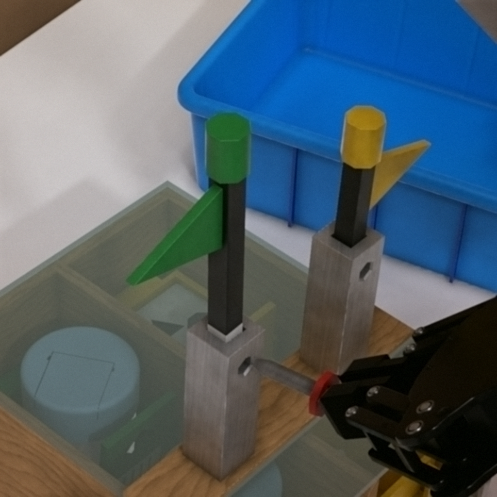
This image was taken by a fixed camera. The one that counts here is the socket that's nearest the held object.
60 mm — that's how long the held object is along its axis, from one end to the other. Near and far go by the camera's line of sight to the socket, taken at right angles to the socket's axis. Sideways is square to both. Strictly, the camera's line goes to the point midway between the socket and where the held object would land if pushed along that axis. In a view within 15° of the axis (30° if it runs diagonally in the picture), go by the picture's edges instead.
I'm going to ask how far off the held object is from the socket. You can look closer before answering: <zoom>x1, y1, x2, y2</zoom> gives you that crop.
<zoom>180, 330, 310, 460</zoom>
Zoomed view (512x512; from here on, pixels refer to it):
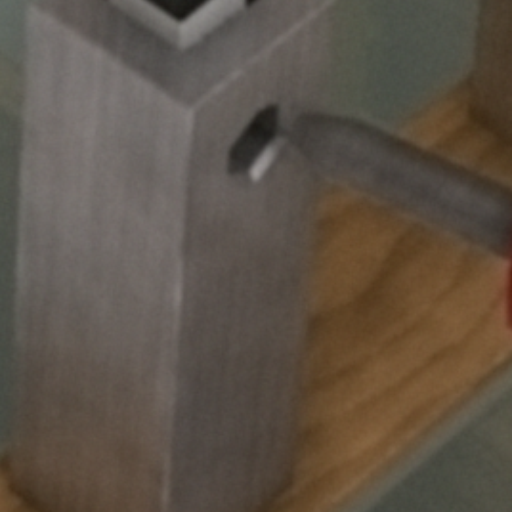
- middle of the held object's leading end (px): (296, 127)
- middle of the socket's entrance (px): (257, 144)
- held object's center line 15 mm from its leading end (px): (437, 192)
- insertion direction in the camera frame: [-0.75, -0.47, 0.46]
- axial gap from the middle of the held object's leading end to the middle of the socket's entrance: 5 mm
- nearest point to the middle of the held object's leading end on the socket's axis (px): (296, 170)

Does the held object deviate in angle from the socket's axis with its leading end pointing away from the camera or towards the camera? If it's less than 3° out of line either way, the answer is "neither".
neither

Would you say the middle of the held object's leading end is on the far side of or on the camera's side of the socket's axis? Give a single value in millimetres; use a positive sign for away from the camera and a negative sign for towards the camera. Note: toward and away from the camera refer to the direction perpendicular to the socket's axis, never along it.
-5

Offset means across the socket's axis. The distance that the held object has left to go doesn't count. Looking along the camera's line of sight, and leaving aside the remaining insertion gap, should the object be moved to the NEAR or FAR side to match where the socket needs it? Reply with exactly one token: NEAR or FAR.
FAR

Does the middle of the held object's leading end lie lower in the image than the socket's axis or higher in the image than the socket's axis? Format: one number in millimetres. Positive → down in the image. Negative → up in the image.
-3

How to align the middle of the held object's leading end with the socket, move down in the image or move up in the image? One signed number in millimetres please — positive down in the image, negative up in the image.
+3

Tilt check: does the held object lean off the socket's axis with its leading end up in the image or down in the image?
down
